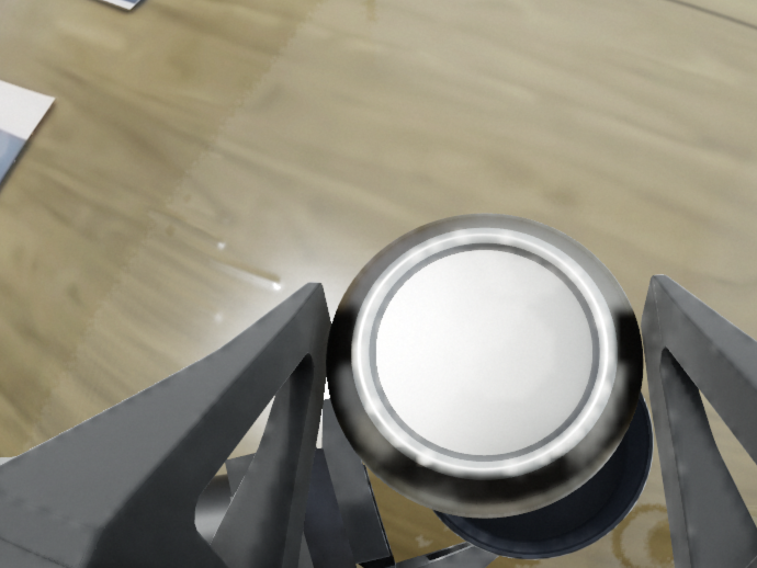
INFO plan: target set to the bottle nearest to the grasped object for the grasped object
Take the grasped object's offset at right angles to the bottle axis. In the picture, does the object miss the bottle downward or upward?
It misses upward in the picture.
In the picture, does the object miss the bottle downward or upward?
It misses upward in the picture.
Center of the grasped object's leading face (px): [484, 362]
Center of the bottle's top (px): [534, 441]
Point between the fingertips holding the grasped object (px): [484, 306]
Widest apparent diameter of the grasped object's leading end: 308 px
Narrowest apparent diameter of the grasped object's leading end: 291 px
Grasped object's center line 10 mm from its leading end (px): [484, 350]
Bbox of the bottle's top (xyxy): [411, 327, 653, 559]
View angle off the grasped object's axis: 13 deg
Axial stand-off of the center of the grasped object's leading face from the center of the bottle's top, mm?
Can't tell exactly when looking along the axis: roughly 13 to 28 mm. A look from the side would settle it.
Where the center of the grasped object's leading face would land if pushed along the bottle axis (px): [484, 386]
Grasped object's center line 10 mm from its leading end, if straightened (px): [484, 350]
